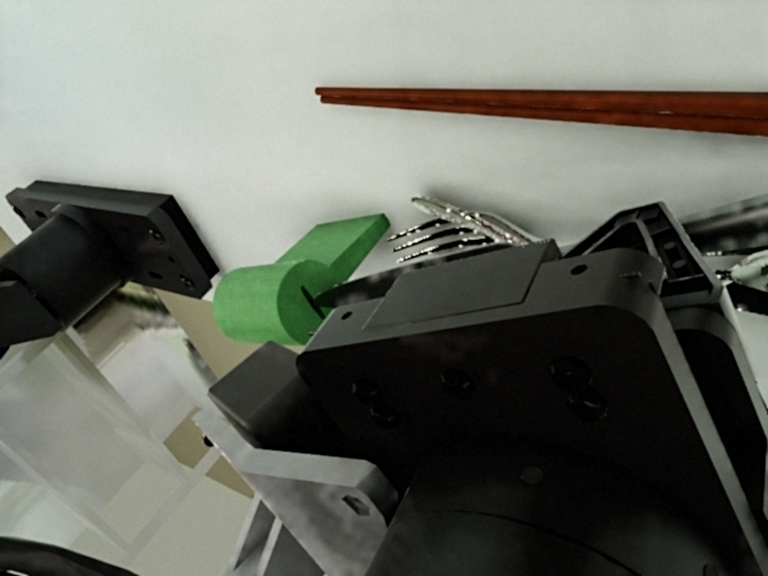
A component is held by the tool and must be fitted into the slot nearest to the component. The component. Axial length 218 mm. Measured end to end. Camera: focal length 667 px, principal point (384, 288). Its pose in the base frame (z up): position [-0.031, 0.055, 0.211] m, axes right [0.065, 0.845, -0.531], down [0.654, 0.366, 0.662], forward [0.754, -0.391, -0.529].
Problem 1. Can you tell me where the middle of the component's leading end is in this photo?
(313, 303)
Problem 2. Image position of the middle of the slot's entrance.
(312, 303)
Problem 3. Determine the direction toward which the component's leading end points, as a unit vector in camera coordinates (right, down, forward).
[-0.74, 0.15, 0.65]
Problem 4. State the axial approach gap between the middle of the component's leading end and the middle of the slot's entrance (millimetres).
3.0 mm
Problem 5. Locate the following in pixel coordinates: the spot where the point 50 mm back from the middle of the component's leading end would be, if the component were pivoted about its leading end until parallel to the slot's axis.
(397, 301)
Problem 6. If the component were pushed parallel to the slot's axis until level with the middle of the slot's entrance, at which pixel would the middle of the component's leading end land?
(309, 303)
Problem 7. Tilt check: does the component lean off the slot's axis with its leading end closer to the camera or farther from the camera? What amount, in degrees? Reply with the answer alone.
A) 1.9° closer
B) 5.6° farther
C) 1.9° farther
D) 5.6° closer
D
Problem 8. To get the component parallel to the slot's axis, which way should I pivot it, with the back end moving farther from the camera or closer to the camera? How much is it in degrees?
Closer, 5.6°
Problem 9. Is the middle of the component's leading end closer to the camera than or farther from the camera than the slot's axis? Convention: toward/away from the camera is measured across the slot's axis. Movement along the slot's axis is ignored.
Closer
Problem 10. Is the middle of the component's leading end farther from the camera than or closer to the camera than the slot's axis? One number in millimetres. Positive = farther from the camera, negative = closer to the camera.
-1.9
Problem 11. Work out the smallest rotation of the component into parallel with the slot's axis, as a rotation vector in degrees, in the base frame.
[7, 4, -1]
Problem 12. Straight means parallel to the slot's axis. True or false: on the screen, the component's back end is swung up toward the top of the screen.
True
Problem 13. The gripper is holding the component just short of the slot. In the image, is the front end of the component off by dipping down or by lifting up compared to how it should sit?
down
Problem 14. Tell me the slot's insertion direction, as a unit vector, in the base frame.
[0.53, -0.85, 0.00]
